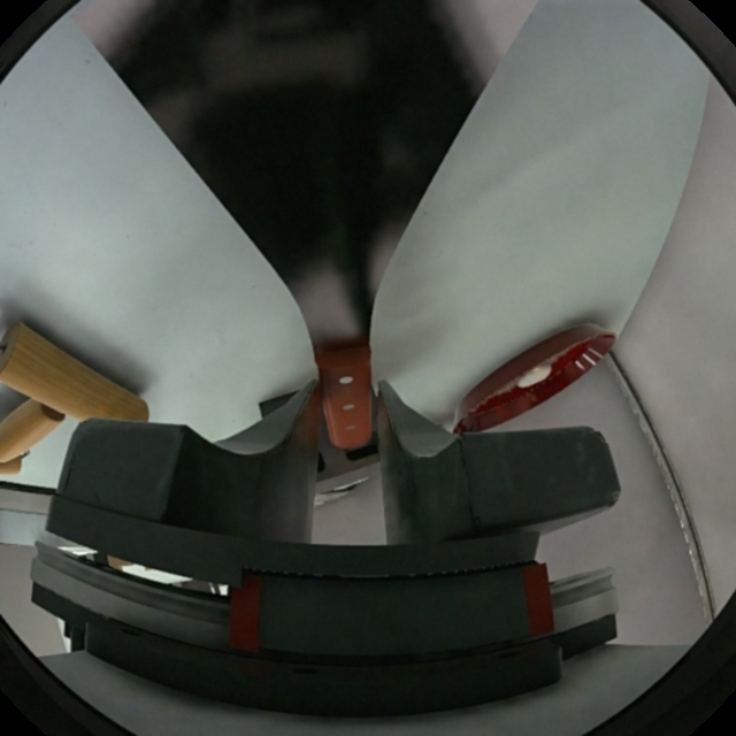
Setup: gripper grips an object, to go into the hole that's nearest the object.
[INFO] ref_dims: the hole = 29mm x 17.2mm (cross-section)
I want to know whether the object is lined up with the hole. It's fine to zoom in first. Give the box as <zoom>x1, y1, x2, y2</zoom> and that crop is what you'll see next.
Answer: <zoom>290, 370, 410, 490</zoom>
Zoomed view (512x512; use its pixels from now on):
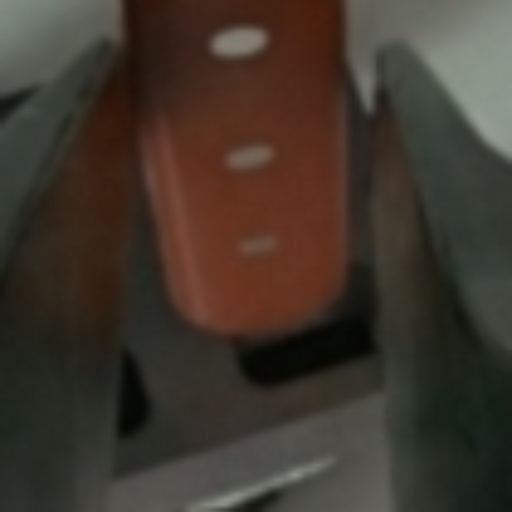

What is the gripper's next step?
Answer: Turn the object 9 deg counterclockwise, as seen from its rear end. Shift the object 0.88 cm right. Then guide it straight in.
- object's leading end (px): (257, 286)
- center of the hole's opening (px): (311, 324)
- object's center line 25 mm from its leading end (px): (252, 235)
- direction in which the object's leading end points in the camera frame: [-0.02, 0.48, 0.88]
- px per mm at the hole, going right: 5.7

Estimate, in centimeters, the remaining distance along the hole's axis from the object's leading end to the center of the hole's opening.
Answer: Hard to tell when looking along the axis: probably 0.90 to 3.50 cm. A look from the side would settle it.
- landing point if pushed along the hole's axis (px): (261, 322)
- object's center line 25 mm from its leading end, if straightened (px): (252, 237)
